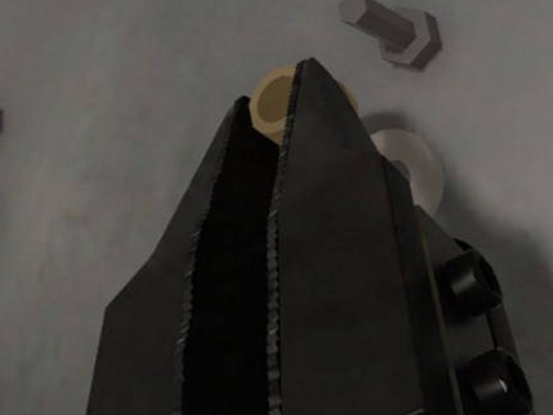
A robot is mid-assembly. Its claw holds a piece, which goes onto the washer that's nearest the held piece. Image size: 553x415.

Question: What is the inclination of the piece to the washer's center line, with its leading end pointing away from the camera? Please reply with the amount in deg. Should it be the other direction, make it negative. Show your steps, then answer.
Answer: Leading end at [316, 127]
10 mm back along its center line: [273, 95]
If it were straight, that would be at [274, 114]
The difference has a component of 7.7 px away from the camera
At about 5.99 px/mm, that's 7.7 / 5.99 = 1.3 mm
Its rear end leans asin(1.3 / 10) = 7° that way, so its leading end points toward the camera
=> -7

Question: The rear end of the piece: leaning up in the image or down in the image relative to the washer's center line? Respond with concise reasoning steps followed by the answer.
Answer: Leading end at [316, 127]
10 mm back along its center line: [273, 95]
If it were straight, that would be at [274, 114]
The difference has a component of 17.6 px up in the image
At about 7.65 px/mm, that's 17.6 / 7.65 = 2.3 mm
Its rear end leans asin(2.3 / 10) = 13° that way, so its leading end points down in the image
=> up

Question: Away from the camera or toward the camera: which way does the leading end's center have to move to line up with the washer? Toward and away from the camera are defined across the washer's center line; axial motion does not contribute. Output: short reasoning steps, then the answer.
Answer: Leading end at [316, 127], washer at [389, 180]
Gap along the axis ≈ 17.4 mm
Pushed straight on, it lands at [378, 146]
Its miss has a component of 19.6 px away from the camera
Scale that way ≈ 5.73 px/mm
Offset = 19.6 / 5.73 = 3.4 mm
=> toward

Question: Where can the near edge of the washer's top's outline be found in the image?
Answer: [436, 195]

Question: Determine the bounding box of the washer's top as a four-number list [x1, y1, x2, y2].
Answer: [345, 128, 437, 234]
